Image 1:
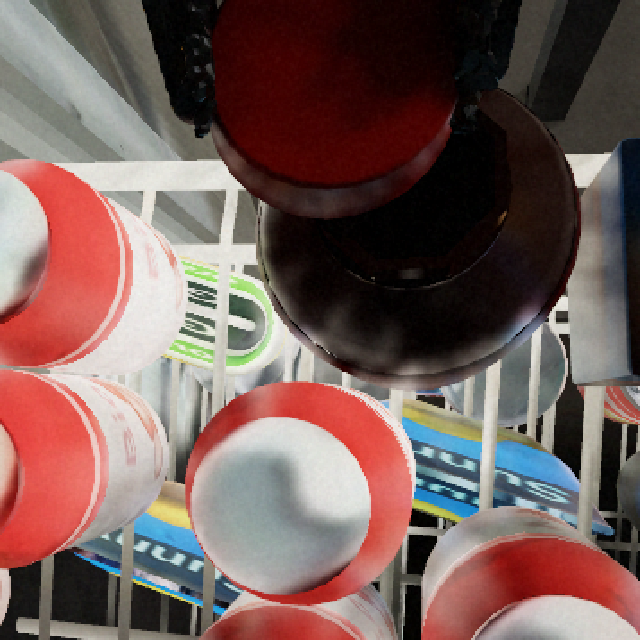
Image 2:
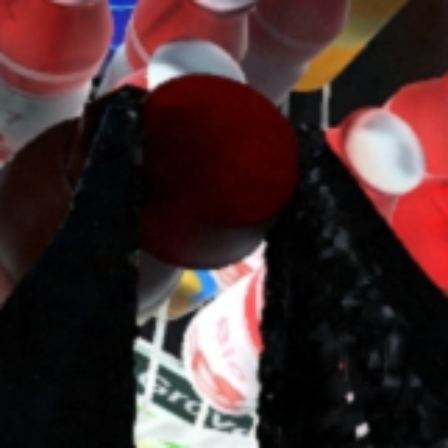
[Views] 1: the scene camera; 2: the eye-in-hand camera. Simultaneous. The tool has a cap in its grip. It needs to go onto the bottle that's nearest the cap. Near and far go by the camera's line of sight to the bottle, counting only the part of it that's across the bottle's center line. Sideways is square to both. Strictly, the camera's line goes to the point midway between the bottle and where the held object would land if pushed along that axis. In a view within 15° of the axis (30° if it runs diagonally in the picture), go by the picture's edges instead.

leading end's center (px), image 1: (330, 94)
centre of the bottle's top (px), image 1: (410, 179)
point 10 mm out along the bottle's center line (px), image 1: (409, 163)
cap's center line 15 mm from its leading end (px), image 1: (331, 61)
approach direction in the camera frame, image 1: [0.30, -0.02, 0.95]
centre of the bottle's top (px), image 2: (142, 137)
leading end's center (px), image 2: (193, 188)
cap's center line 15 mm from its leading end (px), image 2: (218, 146)
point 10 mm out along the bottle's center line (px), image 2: (159, 110)
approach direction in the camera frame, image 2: [-0.36, 0.47, 0.81]
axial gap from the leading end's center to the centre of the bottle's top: 4.5 mm
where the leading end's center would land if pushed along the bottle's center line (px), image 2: (184, 198)
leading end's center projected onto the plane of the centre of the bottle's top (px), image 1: (333, 103)

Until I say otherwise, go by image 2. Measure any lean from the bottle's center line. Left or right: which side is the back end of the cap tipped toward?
Left

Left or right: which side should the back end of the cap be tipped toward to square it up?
Right

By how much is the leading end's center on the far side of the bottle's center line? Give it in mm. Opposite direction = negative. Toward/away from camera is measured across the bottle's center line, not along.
-5.6

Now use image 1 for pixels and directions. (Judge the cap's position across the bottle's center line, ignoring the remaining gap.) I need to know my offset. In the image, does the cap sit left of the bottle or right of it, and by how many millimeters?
Left of it, 9.6 mm

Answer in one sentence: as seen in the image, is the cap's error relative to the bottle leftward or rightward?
Its error is leftward.

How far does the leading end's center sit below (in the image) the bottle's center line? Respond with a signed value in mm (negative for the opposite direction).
-10.4

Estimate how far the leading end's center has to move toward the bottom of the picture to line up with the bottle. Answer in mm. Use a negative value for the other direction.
10.4
